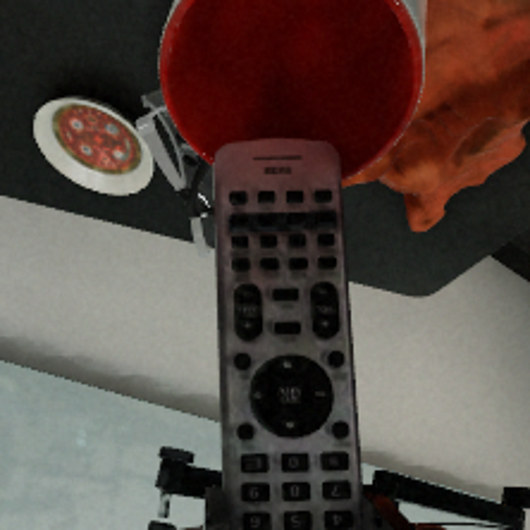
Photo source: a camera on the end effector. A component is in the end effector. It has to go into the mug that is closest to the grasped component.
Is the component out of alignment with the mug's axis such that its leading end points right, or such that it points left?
Left
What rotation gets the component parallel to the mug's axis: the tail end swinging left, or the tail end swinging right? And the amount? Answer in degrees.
Left, 12°
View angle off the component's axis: 49°
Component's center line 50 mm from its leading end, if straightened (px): (250, 270)
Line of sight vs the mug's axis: 46°
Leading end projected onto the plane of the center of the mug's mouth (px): (273, 143)
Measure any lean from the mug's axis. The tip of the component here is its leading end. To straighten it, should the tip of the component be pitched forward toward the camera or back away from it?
The tip should be pitched forward toward the camera.
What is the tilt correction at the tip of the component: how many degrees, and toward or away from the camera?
2° toward the camera
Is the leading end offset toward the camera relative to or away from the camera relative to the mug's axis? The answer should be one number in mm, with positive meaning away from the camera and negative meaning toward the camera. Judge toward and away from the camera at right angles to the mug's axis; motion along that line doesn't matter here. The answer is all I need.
18.6
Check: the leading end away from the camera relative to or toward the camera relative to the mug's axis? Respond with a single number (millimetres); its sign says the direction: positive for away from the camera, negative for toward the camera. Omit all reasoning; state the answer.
18.6
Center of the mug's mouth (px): (283, 102)
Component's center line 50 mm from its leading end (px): (278, 270)
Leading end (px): (272, 150)
